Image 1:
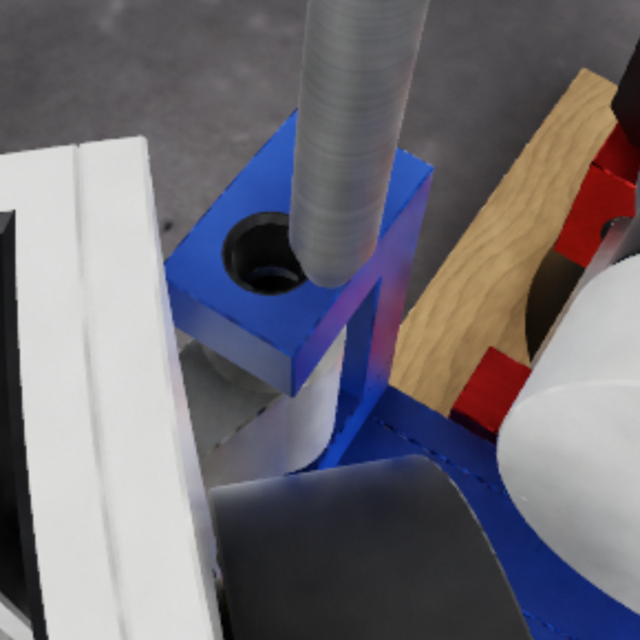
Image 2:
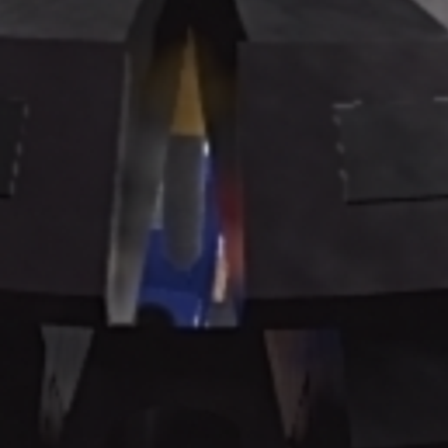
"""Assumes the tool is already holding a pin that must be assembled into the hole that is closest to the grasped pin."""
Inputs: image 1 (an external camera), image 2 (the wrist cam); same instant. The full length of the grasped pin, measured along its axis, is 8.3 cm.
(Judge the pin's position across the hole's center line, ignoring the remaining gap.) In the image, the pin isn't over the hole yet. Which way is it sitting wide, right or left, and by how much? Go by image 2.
Right, 6.0 mm
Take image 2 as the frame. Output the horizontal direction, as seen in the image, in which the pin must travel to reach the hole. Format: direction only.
left
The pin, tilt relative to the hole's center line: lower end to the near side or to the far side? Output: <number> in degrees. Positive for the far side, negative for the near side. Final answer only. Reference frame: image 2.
-1
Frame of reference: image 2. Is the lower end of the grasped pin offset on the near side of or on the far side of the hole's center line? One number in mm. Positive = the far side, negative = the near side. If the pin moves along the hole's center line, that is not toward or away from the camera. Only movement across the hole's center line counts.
7.9
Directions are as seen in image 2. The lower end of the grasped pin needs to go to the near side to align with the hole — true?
Yes
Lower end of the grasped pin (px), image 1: x=328, y=267
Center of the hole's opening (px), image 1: x=270, y=252
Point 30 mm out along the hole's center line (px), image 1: x=276, y=33
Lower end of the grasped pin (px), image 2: x=181, y=261
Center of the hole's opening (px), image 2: x=150, y=323
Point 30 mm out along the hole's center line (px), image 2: x=146, y=253
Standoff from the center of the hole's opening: 11.6 mm
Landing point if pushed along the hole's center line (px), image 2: x=181, y=287
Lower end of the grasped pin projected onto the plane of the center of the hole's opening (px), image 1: x=323, y=333
